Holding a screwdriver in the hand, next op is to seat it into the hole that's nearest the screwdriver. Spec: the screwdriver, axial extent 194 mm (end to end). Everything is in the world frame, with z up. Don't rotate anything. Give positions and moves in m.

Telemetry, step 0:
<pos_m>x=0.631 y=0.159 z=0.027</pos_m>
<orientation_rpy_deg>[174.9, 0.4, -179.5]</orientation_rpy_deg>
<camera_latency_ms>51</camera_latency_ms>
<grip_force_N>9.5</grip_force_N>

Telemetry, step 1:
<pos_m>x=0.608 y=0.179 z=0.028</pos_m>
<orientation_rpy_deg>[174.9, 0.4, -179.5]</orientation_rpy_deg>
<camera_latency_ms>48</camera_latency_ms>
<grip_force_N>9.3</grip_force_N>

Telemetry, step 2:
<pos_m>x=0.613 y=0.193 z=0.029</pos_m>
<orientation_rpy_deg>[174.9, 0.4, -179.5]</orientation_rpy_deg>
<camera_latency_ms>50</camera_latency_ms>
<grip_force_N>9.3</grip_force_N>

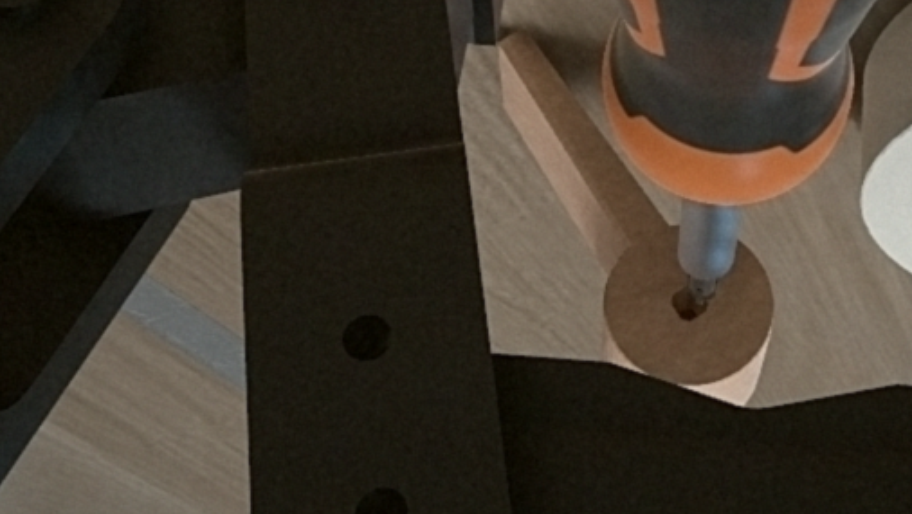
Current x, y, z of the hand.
x=0.613 y=0.193 z=0.029
